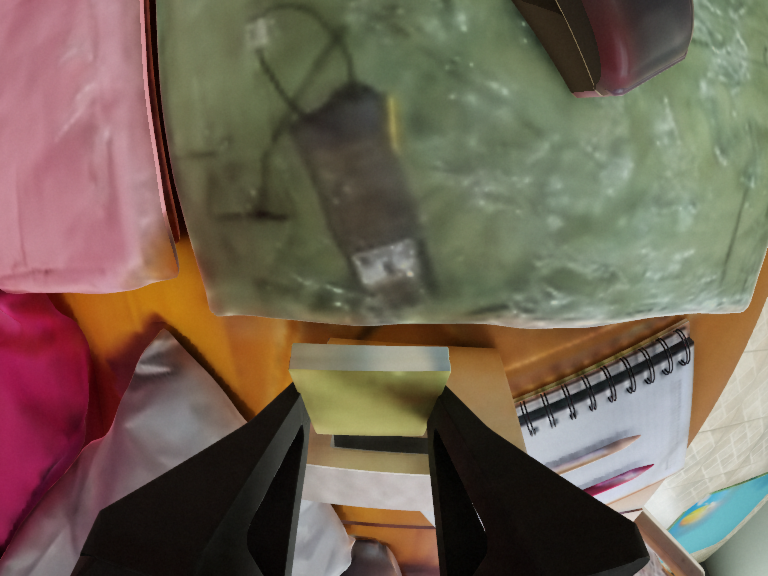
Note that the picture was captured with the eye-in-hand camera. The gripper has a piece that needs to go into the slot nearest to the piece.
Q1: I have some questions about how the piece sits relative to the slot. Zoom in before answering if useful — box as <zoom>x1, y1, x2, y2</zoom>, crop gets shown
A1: <zoom>230, 230, 490, 490</zoom>
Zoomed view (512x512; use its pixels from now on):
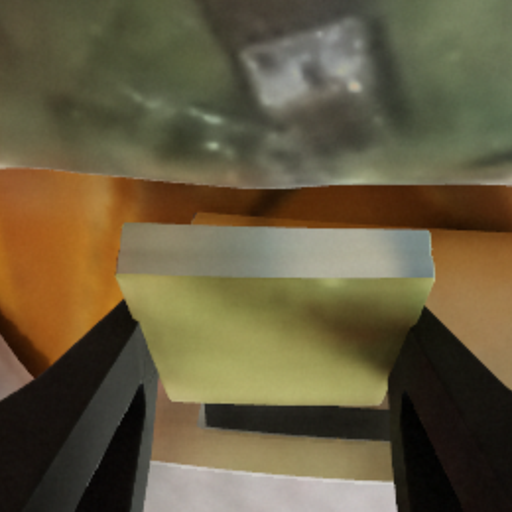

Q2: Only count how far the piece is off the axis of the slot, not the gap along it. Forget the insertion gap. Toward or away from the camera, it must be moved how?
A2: Away from the camera

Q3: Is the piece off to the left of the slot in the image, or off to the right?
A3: It's off to the left.

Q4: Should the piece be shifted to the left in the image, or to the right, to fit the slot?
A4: It should be shifted to the right.

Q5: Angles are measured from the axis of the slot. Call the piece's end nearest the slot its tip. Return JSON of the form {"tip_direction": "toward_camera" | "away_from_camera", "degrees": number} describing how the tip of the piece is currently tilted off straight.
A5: {"tip_direction": "away_from_camera", "degrees": 25}

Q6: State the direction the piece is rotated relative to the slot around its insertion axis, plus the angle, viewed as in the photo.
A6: counterclockwise, 5°

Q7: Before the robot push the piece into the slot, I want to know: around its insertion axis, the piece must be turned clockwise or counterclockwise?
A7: Clockwise

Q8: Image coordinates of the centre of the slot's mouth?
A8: (299, 420)

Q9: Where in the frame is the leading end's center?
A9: (275, 386)

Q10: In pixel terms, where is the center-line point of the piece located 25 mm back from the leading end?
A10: (276, 335)

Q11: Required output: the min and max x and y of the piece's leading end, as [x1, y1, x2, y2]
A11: [169, 363, 381, 407]

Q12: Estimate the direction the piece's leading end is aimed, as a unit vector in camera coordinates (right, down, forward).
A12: [-0.03, 0.62, 0.78]

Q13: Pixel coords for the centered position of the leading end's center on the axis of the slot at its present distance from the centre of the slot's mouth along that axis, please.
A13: (302, 376)

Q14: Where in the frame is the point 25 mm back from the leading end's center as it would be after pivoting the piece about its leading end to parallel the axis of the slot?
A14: (278, 279)

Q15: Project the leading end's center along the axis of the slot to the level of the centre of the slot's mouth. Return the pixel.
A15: (274, 430)
